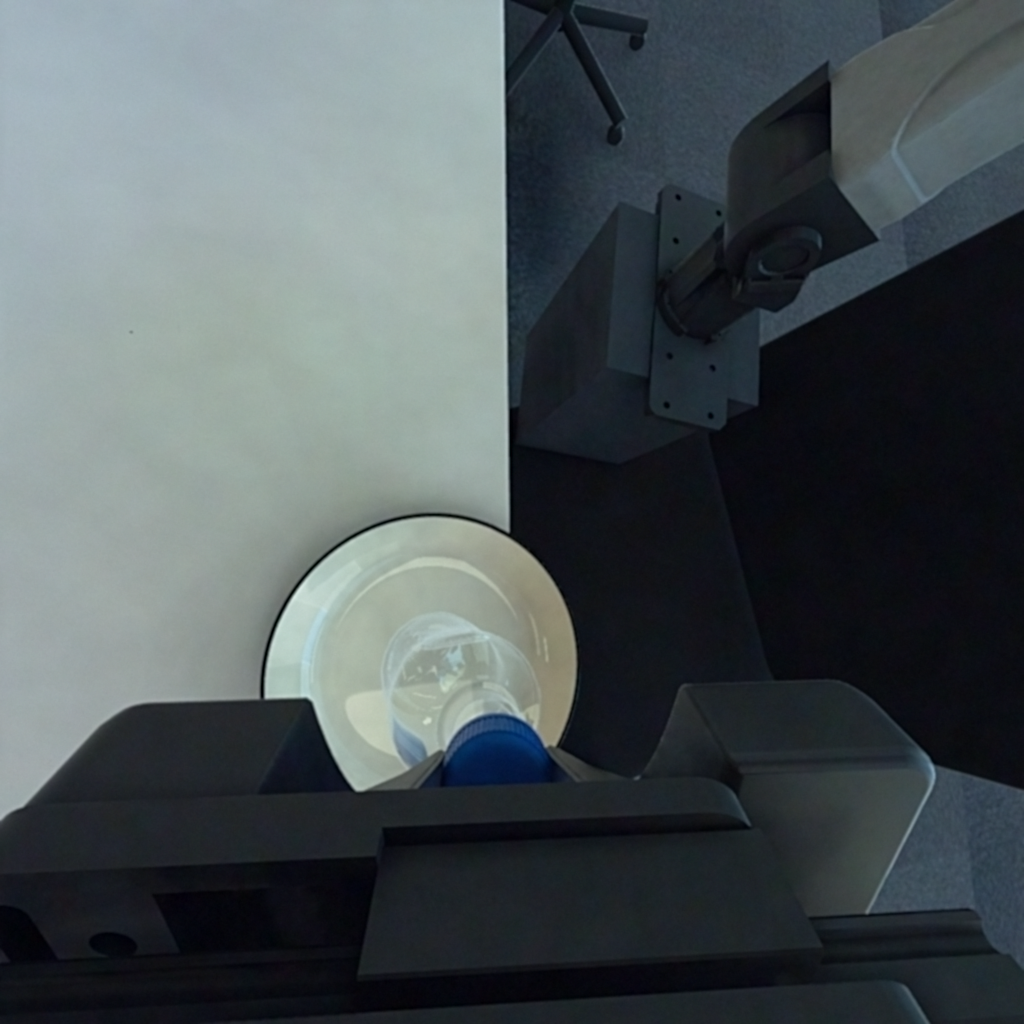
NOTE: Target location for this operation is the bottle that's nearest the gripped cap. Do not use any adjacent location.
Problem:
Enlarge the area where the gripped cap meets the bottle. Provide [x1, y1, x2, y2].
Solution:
[400, 620, 590, 810]
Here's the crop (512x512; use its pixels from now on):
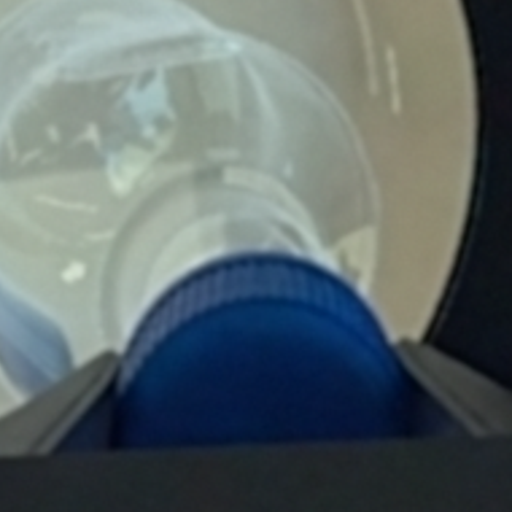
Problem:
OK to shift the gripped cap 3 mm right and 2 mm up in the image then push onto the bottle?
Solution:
Not yet. Swing the gripped cap's tail end 14° right, pivoting on its leading end. Then make that move, and slide it straight on.
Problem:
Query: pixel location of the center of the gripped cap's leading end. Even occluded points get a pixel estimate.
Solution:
(258, 396)
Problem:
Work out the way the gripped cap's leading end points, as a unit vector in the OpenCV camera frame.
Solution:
[-0.05, 0.12, 0.99]
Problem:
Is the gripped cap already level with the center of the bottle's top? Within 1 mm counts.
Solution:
No
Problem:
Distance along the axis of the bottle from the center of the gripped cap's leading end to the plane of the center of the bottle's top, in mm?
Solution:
14 mm
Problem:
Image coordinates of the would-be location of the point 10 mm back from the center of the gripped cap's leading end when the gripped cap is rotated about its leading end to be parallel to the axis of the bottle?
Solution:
(283, 434)
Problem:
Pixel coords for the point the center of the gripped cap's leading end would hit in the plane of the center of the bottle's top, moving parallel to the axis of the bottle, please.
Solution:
(227, 350)
